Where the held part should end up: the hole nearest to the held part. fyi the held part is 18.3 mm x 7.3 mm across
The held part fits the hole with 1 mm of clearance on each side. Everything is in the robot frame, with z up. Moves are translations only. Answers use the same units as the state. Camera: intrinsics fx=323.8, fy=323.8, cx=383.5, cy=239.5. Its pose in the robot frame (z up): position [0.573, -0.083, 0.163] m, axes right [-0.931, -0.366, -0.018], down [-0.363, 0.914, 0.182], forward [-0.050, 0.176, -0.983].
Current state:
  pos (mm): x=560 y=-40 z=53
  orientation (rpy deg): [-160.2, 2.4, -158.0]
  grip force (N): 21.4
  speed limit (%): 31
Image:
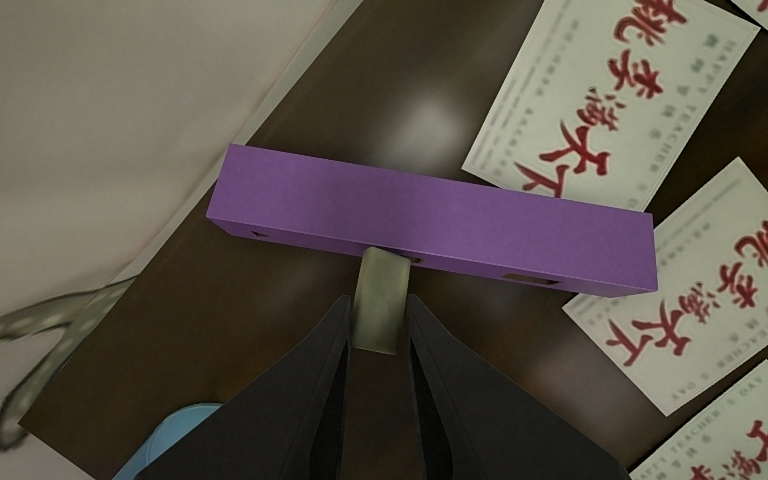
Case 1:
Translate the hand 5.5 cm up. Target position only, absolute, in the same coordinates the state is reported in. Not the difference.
x=560 y=-40 z=108
